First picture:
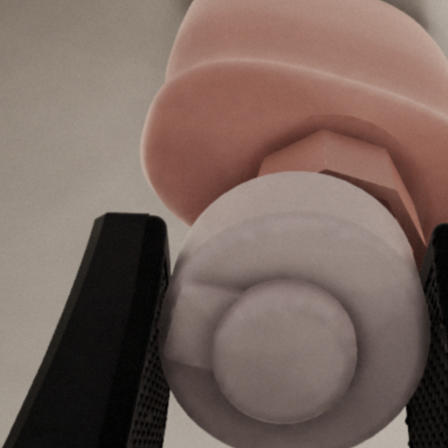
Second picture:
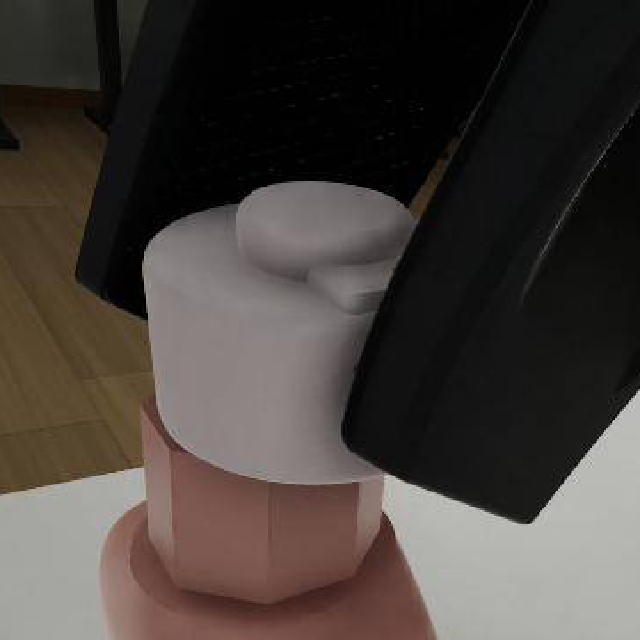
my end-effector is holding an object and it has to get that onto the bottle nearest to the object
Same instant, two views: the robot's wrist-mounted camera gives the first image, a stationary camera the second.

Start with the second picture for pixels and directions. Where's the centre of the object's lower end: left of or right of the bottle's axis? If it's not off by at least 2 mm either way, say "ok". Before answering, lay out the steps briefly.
Leading end at (322, 405), bottle at (269, 405)
Gap along the axis ≈ 1.0 mm
Pushed straight on, it lands at (322, 415)
Its miss has a component of 52.9 px right
Scale that way ≈ 12.14 px/mm
Offset = 52.9 / 12.14 = 4.4 mm
Final answer: Right

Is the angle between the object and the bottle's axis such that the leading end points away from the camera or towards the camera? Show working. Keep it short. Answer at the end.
Leading end at (322, 405)
10 mm back along its center line: (322, 300)
If it were straight, that would be at (327, 298)
The difference has a component of 1.8 px towards the camera
At about 4.59 px/mm, that's 1.8 / 4.59 = 0.4 mm
Its rear end leans asin(0.4 / 10) = 2° that way, so its leading end points away from the camera
Final answer: Away

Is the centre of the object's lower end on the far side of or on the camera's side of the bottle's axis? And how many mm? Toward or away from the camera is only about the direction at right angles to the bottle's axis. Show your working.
The second picture: leading end at (322, 405), bottle at (269, 405)
The first picture: leading end at (296, 281), bottle at (334, 257)
Let g be the gap along the axis, d the offset away from the second picture's camera, and s the offset to the right in the second picture
s ≈ 4.4 mm
In the second picture it looks 0.1 mm out along the axis: 0.88 g + 0.48 d - 0.01 s = 0.1
In the first picture it looks -4.1 mm across the axis (right is positive): 0.7 d - 0.72 s = -4.1
Solving: g = 0.9 mm, d = -1.3 mm
Final answer: Camera's side, 1.3 mm

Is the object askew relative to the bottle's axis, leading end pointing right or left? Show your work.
Leading end at (322, 405)
10 mm back along its center line: (322, 300)
If it were straight, that would be at (327, 298)
The difference has a component of 4.8 px left
At about 12.86 px/mm, that's 4.8 / 12.86 = 0.4 mm
Its rear end leans asin(0.4 / 10) = 2° that way, so its leading end points right
Final answer: Right
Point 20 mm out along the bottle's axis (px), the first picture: (341, 356)
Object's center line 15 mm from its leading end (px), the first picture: (295, 348)
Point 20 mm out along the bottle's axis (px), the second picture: (272, 179)
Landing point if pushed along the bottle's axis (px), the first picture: (296, 277)
